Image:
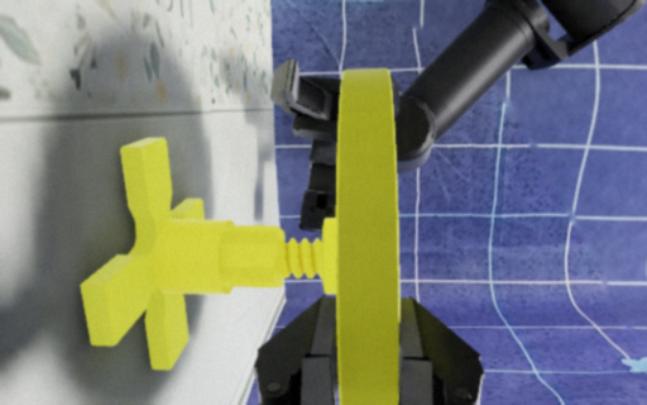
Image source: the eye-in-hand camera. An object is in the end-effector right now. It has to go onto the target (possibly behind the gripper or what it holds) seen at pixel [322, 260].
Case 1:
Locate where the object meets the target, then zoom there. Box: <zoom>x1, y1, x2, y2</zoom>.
<zoom>300, 190, 430, 320</zoom>
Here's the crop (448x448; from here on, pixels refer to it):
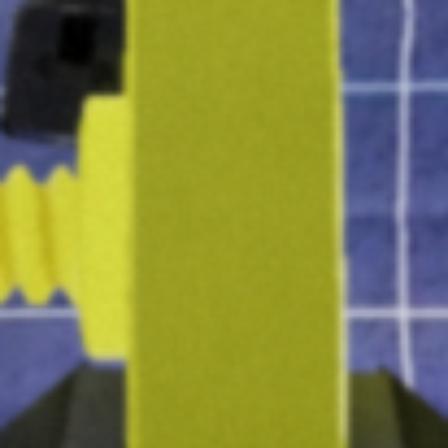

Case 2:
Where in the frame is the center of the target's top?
x=79, y=243

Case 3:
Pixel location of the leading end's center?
x=89, y=225

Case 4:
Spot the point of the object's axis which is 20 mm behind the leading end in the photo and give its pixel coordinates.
x=216, y=225

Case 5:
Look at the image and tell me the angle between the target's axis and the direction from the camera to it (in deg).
86

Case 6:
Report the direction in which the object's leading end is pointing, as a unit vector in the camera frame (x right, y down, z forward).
[-1.00, 0.01, 0.10]

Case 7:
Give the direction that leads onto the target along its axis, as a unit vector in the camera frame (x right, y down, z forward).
[-1.00, -0.01, 0.07]

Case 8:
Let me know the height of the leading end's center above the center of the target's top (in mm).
2

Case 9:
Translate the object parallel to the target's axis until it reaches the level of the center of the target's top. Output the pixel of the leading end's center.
x=78, y=225

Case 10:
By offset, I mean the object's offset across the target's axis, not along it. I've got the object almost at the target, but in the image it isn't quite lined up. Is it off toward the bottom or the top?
top
